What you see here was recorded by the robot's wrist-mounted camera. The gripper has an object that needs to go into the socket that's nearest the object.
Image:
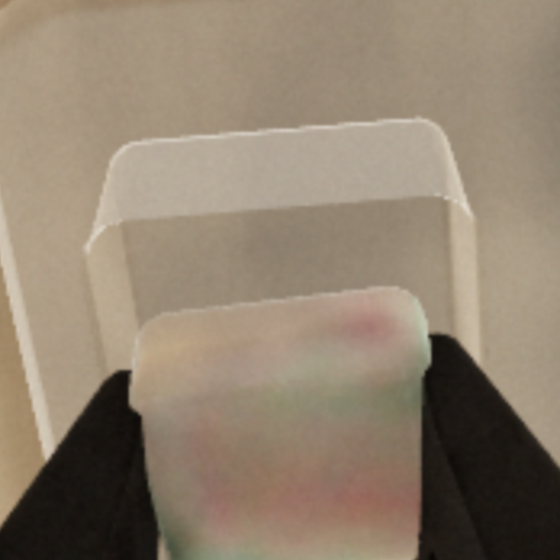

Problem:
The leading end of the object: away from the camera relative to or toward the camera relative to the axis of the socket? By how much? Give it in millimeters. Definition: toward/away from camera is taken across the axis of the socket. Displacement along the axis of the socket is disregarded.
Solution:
0 mm
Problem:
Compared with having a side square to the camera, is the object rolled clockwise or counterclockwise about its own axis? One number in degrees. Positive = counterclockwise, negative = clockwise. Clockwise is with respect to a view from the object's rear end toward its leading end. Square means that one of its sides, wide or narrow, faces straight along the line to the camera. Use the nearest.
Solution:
7
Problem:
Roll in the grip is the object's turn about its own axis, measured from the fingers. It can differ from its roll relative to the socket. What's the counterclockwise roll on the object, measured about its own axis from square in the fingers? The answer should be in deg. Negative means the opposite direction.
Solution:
7
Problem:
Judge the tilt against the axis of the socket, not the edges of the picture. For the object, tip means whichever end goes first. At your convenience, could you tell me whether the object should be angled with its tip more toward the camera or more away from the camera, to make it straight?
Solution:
Toward
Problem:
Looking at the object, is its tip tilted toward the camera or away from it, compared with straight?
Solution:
away
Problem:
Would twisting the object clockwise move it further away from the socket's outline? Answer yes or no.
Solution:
No
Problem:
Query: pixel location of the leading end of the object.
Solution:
[292, 386]
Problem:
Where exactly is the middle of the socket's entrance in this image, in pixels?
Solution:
[292, 353]
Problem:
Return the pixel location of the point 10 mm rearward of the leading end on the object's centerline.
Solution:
[294, 487]
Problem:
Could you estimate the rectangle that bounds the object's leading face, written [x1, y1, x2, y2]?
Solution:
[135, 270, 440, 493]
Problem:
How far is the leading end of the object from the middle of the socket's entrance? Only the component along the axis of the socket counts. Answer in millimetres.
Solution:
3 mm
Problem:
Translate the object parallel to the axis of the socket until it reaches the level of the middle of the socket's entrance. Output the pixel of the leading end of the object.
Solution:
[291, 357]
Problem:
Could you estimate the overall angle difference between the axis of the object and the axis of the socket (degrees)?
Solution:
2 degrees
